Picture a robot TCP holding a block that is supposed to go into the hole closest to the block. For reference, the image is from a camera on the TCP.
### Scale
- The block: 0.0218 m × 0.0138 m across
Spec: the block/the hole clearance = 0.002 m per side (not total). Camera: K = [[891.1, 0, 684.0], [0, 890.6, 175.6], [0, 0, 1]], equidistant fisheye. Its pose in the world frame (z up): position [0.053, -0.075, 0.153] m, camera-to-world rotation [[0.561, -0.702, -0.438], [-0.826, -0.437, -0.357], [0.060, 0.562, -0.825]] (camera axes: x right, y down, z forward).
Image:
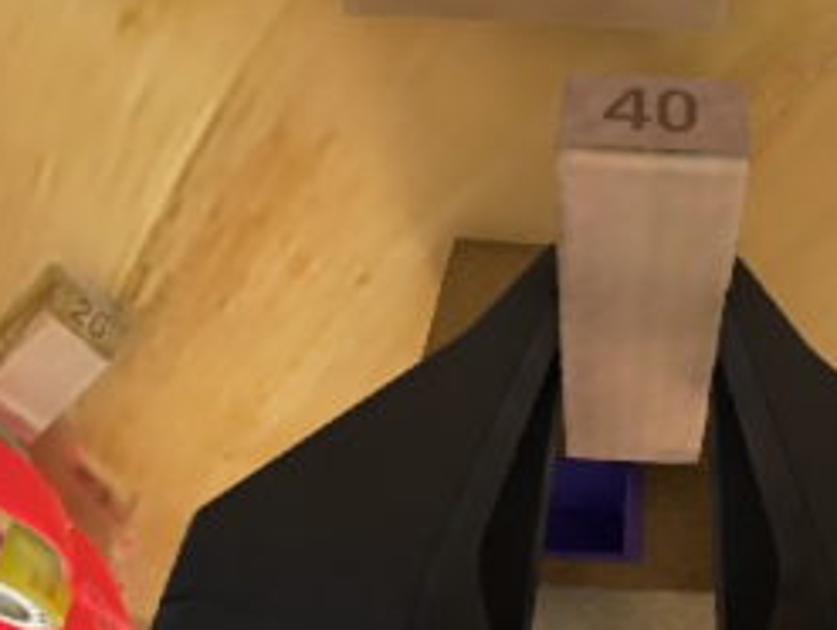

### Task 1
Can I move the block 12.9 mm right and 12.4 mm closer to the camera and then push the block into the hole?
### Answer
Not yet. That move goes the wrong way. Tilt the block's back end 2.0 deg right and 7.5 deg farther from the camera, pivoting on its leading end. Shift the block 12.9 mm left and 12.4 mm closer to the camera. Then slide it straight in.
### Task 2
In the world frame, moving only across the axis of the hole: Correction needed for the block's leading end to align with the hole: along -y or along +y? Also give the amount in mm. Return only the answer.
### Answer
+y, 11.8 mm
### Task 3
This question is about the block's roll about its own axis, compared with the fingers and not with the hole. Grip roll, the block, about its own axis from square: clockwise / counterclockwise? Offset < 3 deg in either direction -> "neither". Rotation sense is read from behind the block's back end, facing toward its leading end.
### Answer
neither
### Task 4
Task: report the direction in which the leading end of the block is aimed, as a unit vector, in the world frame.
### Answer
[-0.86, -0.50, -0.13]
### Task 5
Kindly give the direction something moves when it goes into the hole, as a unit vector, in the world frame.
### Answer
[-0.88, -0.47, 0.00]
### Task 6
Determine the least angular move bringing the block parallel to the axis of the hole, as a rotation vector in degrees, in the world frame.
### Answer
[-3, 7, -2]
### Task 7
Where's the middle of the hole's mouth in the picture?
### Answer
(550, 504)
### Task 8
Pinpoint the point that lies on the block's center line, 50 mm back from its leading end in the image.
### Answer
(647, 212)
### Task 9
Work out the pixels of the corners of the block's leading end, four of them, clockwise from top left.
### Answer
(572, 391), (697, 397), (698, 464), (566, 458)
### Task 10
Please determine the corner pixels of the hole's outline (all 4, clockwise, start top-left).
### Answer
(478, 455), (630, 466), (628, 555), (464, 542)
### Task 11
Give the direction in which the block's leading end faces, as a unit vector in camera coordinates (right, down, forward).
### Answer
[-0.08, 0.75, 0.66]
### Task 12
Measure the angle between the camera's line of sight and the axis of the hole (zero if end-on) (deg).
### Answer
34.6 deg
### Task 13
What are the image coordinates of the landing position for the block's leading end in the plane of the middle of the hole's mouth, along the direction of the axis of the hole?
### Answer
(630, 451)
